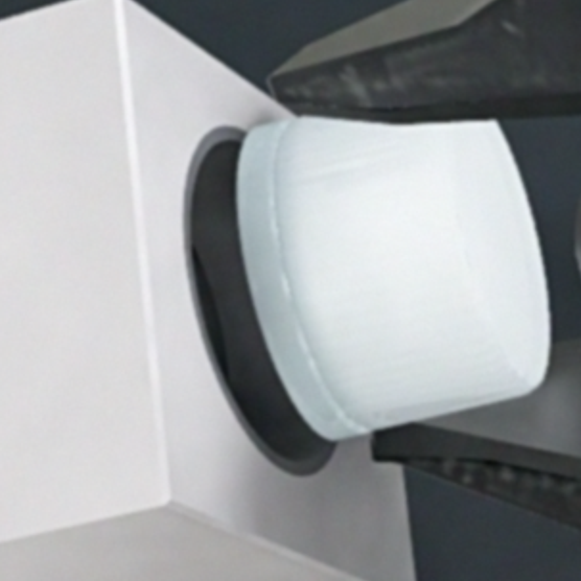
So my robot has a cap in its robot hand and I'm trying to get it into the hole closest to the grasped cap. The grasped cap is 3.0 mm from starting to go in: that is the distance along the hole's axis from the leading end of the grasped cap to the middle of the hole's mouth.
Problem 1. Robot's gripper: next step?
Tilt the cap's back end 5° nearer to the camera, pivoting on its leading end. Shift the cap 0.9 mm toward the bottom of the picture and 1.7 mm nearer to the camera. Then slide it straight in.
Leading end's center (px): [300, 283]
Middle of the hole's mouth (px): [268, 301]
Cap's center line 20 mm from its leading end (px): [493, 235]
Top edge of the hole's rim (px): [226, 135]
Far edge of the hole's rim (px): [327, 286]
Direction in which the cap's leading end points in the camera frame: [-0.94, 0.21, 0.27]
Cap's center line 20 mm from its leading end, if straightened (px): [488, 236]
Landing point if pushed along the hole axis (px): [272, 290]
